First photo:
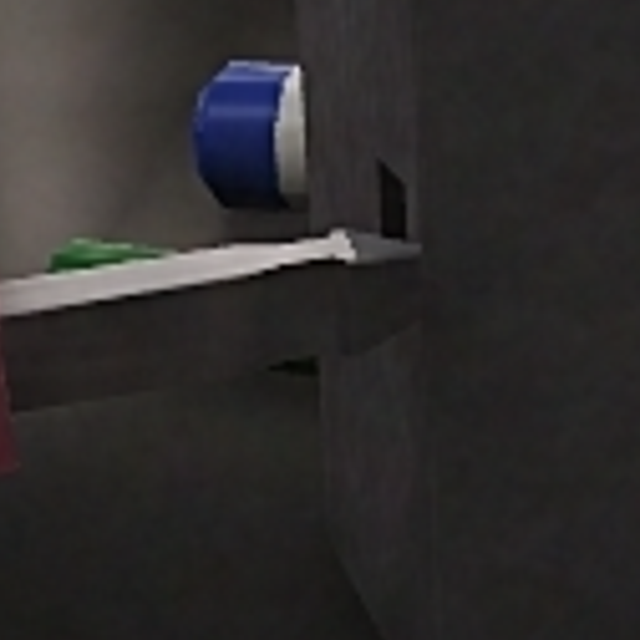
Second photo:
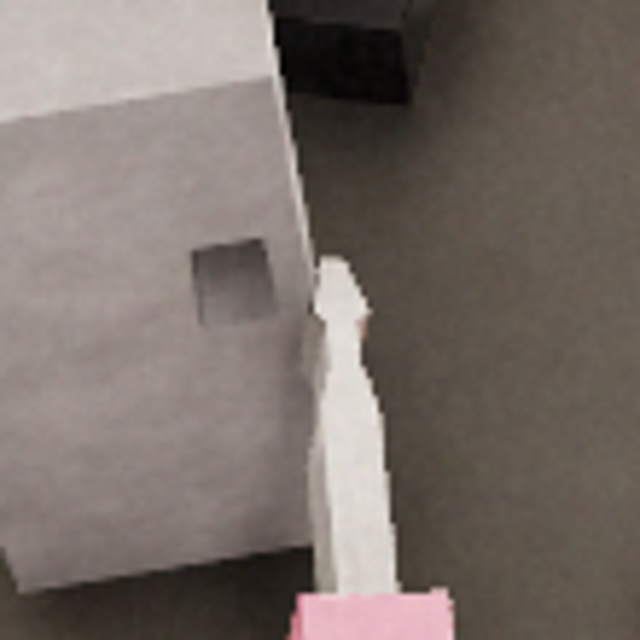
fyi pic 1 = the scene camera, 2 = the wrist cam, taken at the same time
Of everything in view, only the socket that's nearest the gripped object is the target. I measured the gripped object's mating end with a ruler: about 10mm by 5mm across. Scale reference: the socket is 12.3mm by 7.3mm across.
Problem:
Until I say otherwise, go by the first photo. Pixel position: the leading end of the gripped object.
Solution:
(421, 281)
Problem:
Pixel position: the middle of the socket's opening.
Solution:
(393, 235)
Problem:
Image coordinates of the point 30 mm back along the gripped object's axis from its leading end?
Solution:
(65, 338)
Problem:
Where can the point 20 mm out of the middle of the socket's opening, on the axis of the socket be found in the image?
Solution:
(173, 271)
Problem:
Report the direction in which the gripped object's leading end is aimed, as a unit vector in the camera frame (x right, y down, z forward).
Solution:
[0.98, -0.14, 0.13]
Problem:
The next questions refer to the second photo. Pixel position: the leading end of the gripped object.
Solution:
(327, 279)
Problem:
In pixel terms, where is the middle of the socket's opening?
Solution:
(231, 284)
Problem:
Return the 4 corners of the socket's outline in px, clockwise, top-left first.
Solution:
(180, 251), (263, 237), (280, 316), (200, 329)
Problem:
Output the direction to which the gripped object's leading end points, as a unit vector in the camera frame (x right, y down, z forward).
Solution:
[-0.08, -0.86, 0.50]
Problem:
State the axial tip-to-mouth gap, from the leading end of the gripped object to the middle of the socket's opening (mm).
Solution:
0.5 mm
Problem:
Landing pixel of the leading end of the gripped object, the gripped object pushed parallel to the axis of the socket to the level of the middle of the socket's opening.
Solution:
(326, 274)
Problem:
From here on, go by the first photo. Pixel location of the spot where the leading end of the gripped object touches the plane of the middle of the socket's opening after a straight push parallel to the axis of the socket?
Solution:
(427, 280)
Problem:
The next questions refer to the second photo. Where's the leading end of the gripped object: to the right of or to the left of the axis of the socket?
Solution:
Right
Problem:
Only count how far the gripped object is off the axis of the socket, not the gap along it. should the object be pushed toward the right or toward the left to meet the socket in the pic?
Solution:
toward the left
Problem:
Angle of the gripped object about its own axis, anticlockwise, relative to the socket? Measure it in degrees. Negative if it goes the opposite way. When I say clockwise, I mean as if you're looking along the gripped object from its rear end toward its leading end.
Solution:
-12.6
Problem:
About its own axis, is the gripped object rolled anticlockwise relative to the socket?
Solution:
No
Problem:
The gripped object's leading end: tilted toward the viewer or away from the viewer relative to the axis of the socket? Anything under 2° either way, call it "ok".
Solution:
ok
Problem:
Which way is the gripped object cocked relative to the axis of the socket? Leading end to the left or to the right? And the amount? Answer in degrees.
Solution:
Right, 3.2°
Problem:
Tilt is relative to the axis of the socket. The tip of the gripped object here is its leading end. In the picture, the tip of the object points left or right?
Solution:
right
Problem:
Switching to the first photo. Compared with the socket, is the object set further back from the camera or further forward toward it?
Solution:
Further forward
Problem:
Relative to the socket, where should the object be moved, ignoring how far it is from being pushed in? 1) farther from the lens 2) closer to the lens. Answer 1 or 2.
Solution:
1
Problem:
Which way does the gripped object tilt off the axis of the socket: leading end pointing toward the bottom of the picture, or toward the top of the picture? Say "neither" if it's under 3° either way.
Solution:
neither
